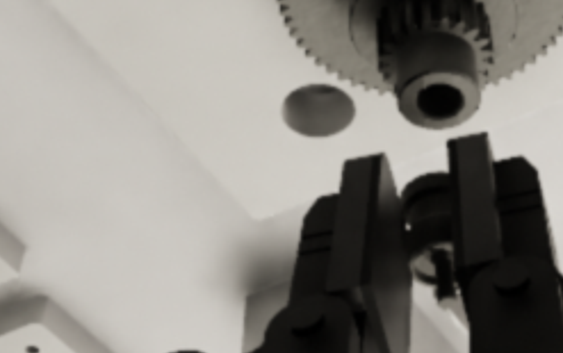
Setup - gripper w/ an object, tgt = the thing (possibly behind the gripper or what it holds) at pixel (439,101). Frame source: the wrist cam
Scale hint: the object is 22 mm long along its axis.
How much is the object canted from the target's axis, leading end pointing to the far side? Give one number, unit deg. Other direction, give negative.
-2
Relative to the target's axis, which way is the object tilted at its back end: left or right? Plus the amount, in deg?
0°
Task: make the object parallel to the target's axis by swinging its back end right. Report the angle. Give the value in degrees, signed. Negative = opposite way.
0
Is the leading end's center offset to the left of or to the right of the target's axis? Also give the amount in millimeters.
Left, 1.7 mm
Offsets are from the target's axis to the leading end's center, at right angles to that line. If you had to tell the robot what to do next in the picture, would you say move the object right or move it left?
I'd say move it right.
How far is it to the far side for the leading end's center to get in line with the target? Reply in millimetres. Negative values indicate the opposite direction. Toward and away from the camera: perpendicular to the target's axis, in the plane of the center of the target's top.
-9.9
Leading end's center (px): [437, 195]
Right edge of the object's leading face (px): [476, 192]
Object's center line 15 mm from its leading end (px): [444, 268]
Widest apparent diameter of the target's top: 84 px
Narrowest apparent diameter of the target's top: 60 px
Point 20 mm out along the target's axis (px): [446, 189]
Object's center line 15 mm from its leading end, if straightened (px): [443, 267]
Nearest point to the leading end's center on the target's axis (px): [444, 156]
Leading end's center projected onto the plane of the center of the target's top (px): [433, 140]
